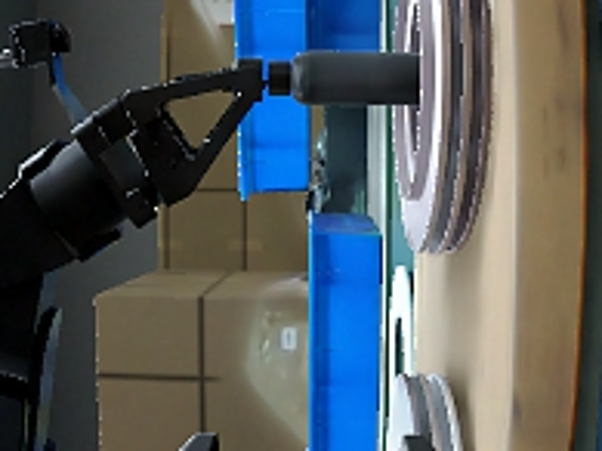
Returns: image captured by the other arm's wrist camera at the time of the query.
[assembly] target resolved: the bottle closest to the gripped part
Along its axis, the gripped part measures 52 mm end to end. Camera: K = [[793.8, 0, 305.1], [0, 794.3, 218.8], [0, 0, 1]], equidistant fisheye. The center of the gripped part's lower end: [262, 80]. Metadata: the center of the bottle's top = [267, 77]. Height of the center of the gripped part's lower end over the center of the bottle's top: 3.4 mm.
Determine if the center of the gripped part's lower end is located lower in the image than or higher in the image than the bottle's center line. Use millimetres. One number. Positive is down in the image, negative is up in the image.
1.5
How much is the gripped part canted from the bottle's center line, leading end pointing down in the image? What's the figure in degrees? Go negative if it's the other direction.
1.8
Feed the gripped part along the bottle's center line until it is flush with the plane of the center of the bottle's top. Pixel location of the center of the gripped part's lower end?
[268, 80]
